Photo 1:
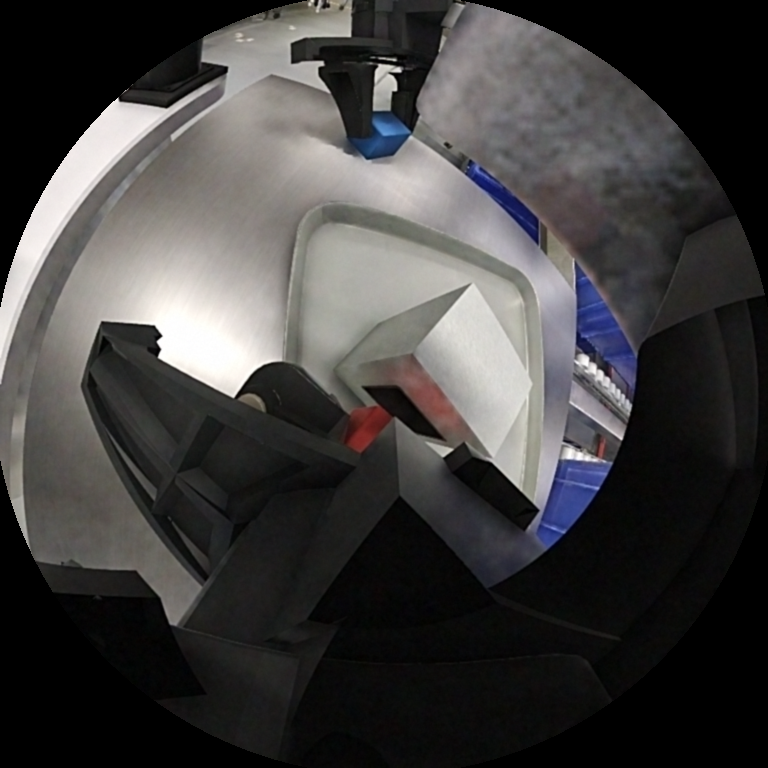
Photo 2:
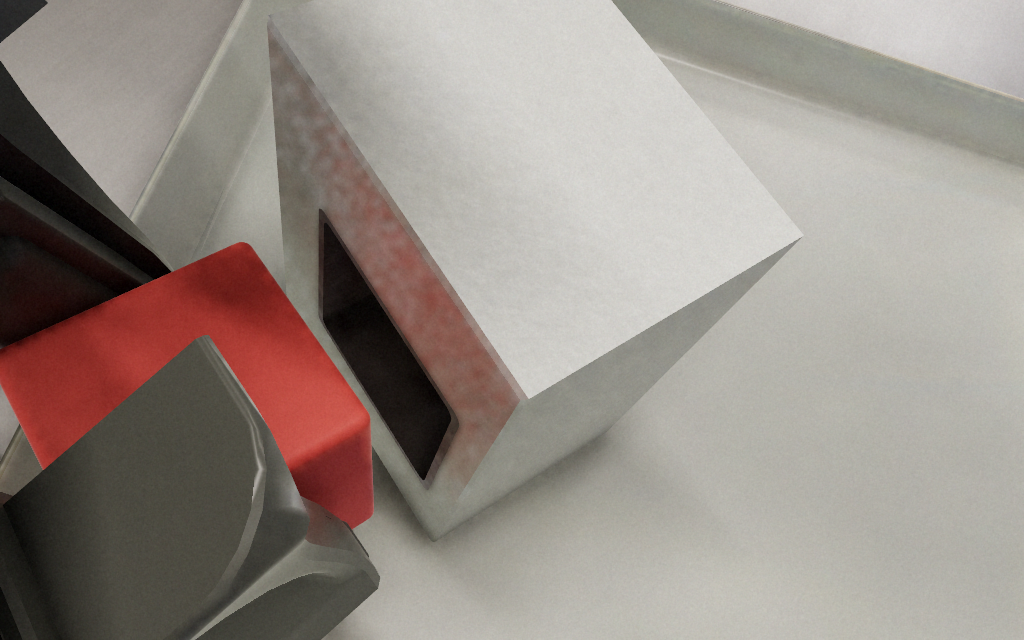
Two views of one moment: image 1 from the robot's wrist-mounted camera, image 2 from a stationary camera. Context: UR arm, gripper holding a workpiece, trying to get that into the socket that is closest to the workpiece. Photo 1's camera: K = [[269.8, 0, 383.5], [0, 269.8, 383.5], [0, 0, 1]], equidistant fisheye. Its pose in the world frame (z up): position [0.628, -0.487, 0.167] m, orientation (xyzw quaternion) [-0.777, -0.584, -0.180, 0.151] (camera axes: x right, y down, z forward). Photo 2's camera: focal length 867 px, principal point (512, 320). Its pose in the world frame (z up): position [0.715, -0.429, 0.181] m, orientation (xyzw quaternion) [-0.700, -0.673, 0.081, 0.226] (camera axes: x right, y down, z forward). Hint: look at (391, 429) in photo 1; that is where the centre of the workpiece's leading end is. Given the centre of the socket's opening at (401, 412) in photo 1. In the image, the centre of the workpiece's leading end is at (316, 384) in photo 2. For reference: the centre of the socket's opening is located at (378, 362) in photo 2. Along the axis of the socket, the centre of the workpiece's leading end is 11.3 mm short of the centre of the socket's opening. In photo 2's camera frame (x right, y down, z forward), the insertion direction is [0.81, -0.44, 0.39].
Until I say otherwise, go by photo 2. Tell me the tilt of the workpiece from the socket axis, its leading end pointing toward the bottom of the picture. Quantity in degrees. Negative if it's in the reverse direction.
-1
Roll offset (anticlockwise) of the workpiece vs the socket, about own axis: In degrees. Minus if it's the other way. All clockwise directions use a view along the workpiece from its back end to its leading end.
9
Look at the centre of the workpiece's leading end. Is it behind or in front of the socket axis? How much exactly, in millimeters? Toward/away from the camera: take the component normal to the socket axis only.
in front, 3.7 mm
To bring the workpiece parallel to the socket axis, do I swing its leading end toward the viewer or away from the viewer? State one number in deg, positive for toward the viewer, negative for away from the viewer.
1
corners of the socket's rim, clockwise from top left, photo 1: (363, 387), (398, 387), (444, 439), (403, 429)
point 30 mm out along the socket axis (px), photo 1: (364, 457)
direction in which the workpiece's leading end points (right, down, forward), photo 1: [0.60, -0.72, 0.34]
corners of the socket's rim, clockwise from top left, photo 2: (324, 218), (452, 416), (423, 482), (322, 321)
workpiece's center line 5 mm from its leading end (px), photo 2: (287, 399)
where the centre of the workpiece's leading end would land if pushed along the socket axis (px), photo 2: (378, 351)
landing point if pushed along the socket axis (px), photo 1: (405, 412)
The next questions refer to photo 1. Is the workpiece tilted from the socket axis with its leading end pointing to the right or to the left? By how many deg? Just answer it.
left, 1°
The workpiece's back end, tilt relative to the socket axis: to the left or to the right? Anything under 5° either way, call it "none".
none
